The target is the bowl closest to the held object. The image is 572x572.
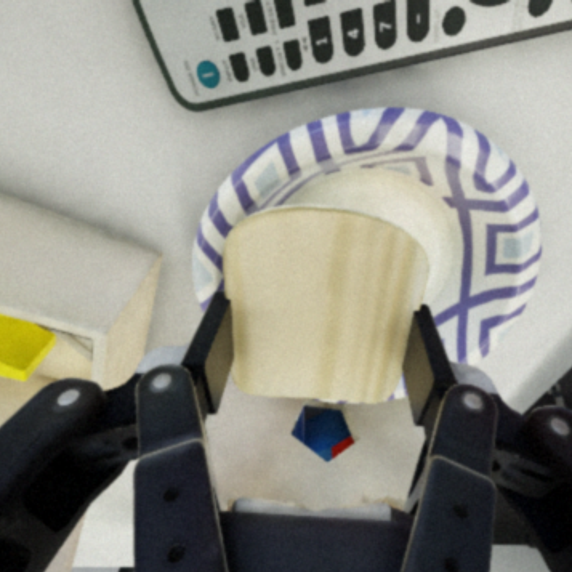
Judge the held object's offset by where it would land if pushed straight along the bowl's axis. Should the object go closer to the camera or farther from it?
Farther

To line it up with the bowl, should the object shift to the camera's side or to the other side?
the other side

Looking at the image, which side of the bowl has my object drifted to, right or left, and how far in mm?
Left, 17.1 mm

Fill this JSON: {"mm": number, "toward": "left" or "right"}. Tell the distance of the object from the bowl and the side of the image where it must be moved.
{"mm": 17.1, "toward": "right"}

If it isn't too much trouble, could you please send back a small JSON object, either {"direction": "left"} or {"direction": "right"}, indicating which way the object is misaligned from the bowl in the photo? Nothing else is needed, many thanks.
{"direction": "left"}

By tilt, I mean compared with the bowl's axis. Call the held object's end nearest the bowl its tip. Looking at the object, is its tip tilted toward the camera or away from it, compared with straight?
away

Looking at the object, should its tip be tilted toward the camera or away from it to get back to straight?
toward

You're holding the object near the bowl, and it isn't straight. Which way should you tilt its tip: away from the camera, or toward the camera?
toward
